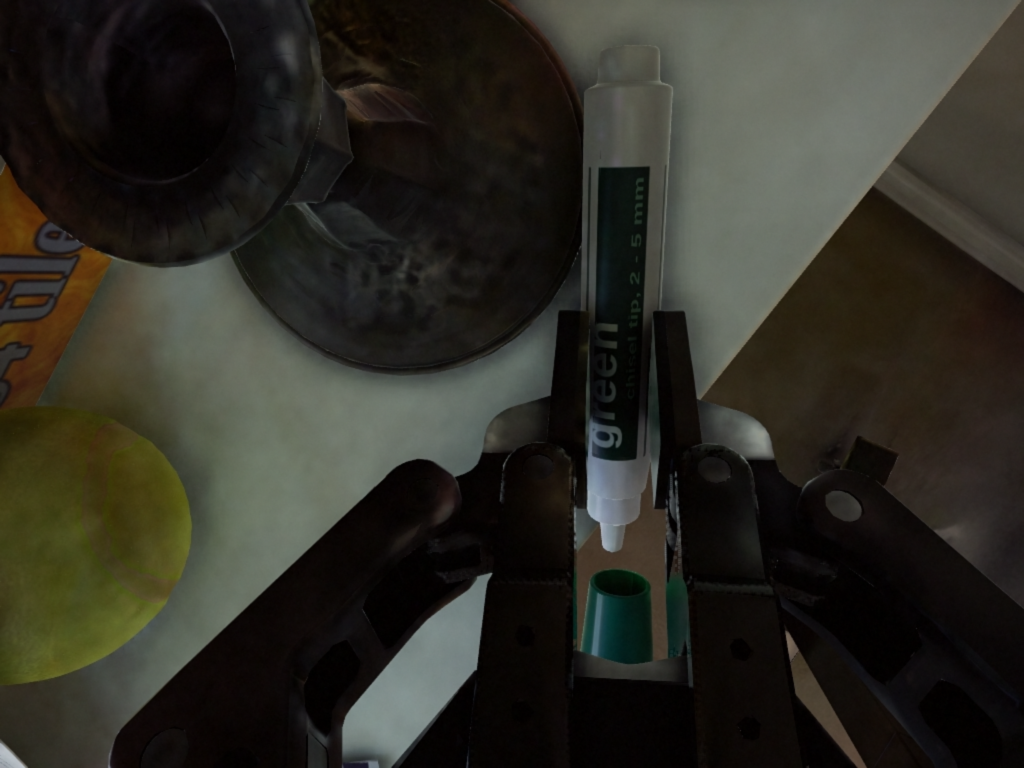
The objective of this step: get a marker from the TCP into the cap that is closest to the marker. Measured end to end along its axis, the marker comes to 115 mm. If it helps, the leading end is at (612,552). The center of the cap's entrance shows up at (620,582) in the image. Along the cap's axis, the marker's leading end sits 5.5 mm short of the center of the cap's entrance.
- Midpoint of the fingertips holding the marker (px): (618,343)
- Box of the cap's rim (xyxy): [593, 570, 646, 596]
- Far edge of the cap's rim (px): (620,570)
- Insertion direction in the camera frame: [-0.02, 0.98, 0.19]
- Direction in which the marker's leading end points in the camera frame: [0.03, 0.93, 0.36]
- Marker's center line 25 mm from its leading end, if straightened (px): (616,458)
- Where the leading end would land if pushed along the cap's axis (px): (611,572)
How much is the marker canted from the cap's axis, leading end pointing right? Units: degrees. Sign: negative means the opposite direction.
0
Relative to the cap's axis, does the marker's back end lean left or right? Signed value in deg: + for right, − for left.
0
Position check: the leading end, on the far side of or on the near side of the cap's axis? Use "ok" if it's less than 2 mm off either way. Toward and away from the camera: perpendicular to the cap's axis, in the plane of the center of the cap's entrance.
Far side
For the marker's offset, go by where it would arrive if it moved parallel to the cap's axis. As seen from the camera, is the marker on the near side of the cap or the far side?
far
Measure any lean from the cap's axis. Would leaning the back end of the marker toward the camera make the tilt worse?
Yes
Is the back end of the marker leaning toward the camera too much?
Yes
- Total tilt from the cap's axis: 11°
